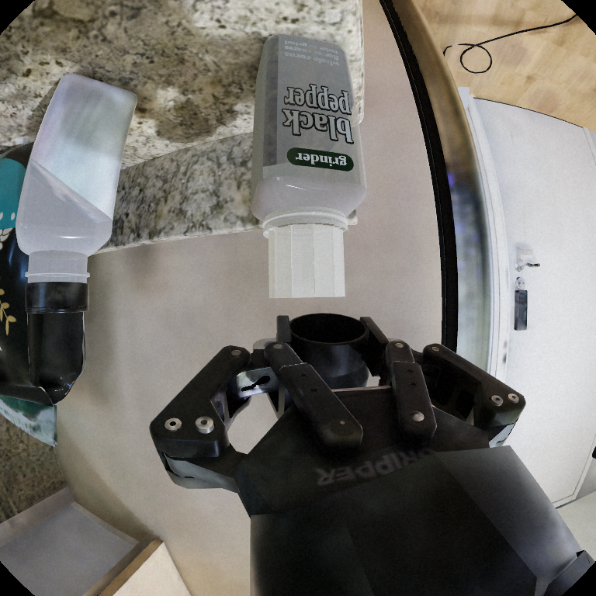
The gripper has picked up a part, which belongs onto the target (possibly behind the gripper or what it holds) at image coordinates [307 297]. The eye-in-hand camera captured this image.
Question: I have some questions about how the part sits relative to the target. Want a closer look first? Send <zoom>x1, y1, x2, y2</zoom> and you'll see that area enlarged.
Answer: <zoom>250, 230, 450, 430</zoom>
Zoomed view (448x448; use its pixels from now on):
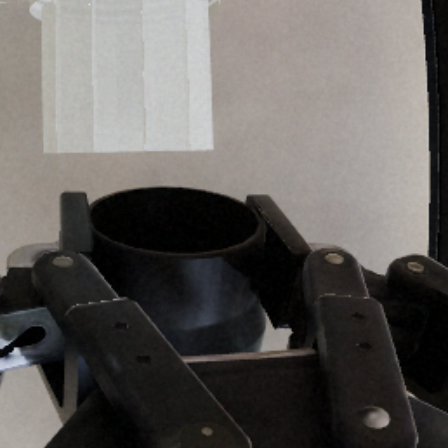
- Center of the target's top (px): (129, 151)
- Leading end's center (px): (174, 216)
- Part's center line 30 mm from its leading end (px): (168, 316)
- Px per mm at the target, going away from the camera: 0.2
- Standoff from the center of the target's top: 16.4 mm
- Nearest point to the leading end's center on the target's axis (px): (130, 218)
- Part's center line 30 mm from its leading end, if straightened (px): (174, 330)
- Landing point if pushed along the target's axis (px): (173, 151)
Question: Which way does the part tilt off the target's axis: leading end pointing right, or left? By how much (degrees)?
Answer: Right, 2.7 degrees
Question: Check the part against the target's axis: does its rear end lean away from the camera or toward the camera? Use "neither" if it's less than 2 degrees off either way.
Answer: Away
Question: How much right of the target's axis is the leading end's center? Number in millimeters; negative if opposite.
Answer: 10.9
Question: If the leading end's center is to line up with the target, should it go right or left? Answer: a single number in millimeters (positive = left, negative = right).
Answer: 10.9
